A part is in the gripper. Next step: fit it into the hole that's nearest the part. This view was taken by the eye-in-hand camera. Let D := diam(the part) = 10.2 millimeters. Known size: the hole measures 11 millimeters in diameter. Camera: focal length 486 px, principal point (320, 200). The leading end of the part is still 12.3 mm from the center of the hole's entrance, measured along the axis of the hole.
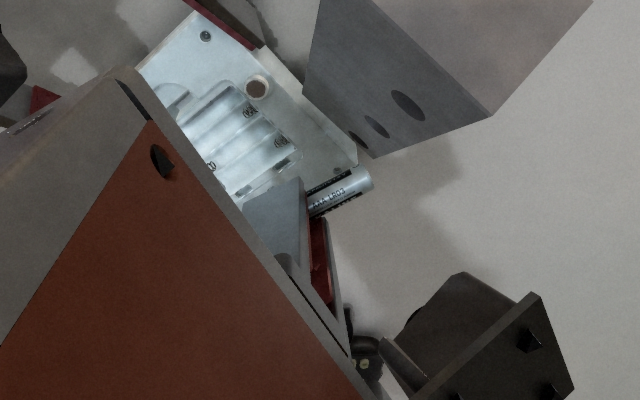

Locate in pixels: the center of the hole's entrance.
(377, 126)

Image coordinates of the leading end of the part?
(369, 174)

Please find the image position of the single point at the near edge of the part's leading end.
(369, 174)

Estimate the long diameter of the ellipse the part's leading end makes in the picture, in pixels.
30

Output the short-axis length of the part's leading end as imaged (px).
1

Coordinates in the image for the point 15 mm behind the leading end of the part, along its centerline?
(330, 195)

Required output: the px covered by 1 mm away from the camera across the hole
0.7

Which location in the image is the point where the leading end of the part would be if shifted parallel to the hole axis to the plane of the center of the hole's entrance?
(393, 147)

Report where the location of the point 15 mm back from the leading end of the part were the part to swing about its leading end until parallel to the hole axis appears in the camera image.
(340, 207)

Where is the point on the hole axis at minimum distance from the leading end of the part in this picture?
(352, 154)

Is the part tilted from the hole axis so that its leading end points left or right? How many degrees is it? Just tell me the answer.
21 degrees right

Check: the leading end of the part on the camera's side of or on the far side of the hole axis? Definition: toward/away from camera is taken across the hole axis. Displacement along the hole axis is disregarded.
Far side

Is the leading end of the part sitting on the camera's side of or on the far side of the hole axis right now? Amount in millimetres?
7.0 mm to the far side

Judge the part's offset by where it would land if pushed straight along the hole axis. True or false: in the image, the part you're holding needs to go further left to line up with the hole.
True

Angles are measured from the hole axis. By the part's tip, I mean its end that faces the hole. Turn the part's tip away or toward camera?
away
